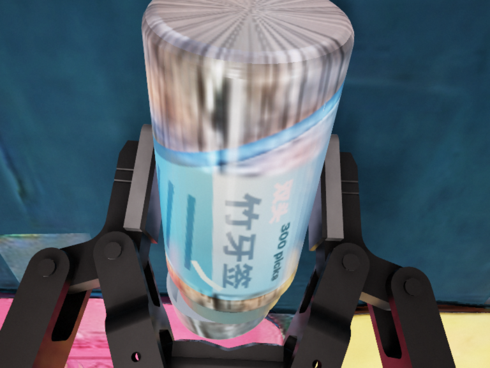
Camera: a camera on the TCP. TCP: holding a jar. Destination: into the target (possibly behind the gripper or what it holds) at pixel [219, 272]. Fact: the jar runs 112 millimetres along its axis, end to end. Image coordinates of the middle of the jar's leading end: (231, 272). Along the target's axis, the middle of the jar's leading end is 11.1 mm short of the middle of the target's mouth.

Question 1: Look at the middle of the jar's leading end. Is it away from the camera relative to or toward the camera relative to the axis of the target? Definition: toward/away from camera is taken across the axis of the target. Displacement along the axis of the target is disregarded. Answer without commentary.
Toward

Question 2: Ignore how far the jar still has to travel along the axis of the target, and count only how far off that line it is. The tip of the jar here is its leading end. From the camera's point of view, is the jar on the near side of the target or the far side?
The near side.

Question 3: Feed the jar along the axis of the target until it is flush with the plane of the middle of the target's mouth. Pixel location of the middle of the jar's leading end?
(234, 287)

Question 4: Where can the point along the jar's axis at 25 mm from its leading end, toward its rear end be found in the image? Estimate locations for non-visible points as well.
(233, 237)

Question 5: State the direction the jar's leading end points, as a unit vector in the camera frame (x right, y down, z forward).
[-0.06, 0.71, 0.70]

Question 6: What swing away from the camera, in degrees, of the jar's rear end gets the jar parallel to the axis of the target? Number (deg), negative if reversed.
5.3

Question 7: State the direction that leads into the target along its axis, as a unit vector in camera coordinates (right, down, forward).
[0.10, 0.75, 0.66]

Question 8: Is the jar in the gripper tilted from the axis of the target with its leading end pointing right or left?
Left

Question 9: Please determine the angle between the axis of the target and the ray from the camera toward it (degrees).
37.3
